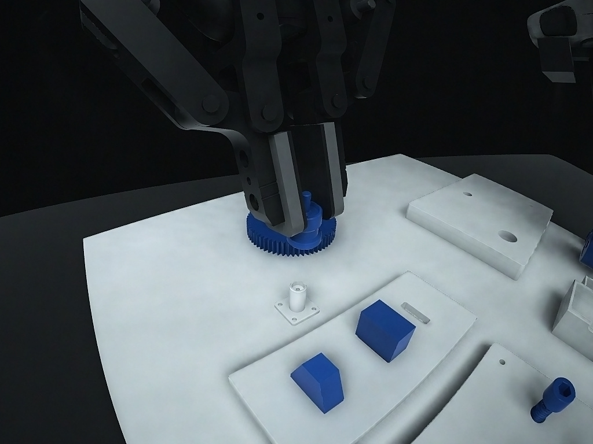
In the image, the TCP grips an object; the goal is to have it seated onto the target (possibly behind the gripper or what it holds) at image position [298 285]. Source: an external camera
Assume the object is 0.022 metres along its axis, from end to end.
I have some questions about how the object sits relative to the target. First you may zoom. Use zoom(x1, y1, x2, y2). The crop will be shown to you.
zoom(220, 170, 400, 350)
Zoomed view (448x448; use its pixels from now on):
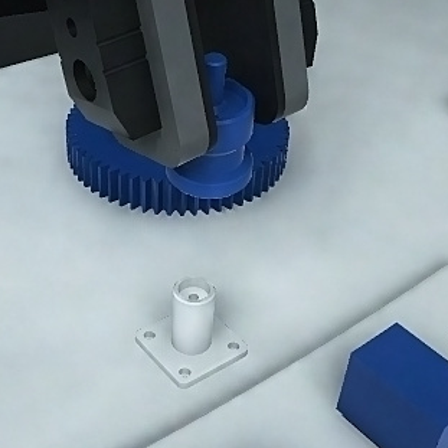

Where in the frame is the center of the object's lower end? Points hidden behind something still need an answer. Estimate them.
(208, 171)

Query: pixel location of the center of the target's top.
(194, 288)

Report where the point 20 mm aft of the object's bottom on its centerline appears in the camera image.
(214, 71)

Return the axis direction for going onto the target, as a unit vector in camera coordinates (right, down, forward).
[-0.04, 0.86, 0.51]

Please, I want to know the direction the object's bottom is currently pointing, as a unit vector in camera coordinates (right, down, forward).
[-0.03, 0.79, 0.61]

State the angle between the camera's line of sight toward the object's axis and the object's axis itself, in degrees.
50 degrees

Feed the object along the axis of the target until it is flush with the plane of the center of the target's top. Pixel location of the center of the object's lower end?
(201, 296)

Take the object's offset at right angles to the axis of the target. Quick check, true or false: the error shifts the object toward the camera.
True

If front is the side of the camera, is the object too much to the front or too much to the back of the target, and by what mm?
Too much to the front, 2.2 mm.

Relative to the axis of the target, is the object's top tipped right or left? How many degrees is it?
0 degrees

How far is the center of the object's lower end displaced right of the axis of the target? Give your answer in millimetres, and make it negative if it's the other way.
1.4

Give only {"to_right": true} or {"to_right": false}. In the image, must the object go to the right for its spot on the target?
{"to_right": false}

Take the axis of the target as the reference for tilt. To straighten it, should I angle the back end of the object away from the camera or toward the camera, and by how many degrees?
Away from the camera, 7 degrees

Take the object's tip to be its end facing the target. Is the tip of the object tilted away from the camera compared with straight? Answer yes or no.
yes

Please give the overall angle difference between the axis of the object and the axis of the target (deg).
7 degrees
